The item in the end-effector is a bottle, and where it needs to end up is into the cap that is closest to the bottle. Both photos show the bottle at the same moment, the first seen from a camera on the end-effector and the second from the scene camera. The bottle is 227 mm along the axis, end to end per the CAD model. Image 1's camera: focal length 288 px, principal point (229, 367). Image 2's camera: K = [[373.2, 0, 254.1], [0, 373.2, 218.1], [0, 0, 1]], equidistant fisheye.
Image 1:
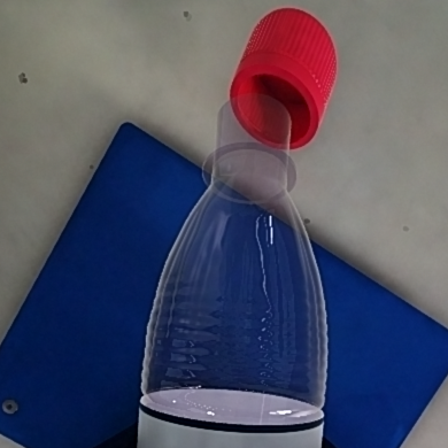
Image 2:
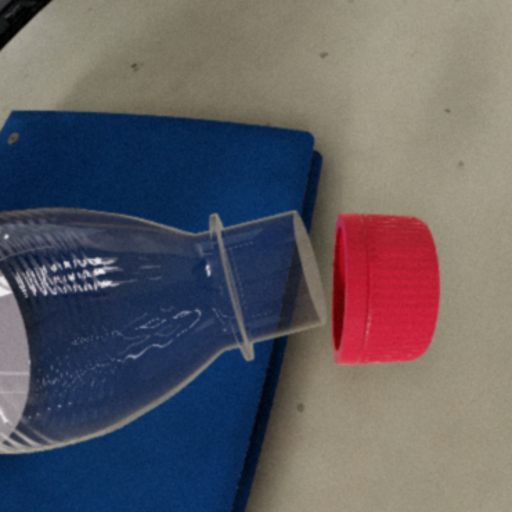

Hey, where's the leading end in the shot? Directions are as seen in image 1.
(253, 126)
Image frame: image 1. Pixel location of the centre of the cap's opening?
(273, 113)
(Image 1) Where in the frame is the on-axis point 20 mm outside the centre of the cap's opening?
(251, 171)
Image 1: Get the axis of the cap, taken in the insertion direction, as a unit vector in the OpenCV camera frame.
[0.37, -0.93, -0.07]
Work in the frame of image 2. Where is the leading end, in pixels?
(309, 267)
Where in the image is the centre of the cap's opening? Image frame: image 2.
(338, 288)
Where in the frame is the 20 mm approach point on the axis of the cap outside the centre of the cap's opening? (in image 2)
(243, 286)
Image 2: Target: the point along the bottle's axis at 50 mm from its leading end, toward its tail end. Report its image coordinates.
(93, 317)
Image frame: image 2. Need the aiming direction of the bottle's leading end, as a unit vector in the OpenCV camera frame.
[0.97, -0.25, 0.02]
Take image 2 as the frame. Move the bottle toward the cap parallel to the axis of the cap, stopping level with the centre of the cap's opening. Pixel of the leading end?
(338, 267)
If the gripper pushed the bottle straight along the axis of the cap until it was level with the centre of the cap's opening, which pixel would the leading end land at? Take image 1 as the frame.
(260, 108)
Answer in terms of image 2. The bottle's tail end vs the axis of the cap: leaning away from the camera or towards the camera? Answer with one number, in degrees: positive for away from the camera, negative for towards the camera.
-6
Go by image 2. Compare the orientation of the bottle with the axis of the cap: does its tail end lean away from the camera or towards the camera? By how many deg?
Towards, 6°
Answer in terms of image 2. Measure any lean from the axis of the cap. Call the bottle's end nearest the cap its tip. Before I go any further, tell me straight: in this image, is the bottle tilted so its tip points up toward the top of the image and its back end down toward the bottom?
Yes
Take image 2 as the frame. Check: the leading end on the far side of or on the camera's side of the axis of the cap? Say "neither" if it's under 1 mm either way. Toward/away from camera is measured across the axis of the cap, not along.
Far side
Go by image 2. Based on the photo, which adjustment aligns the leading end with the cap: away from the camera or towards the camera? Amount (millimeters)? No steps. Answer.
Towards, 1.5 mm
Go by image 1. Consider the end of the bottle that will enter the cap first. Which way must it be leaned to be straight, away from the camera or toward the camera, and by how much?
Toward the camera, 4°
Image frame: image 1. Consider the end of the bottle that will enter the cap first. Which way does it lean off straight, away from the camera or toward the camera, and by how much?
Away from the camera, 4°
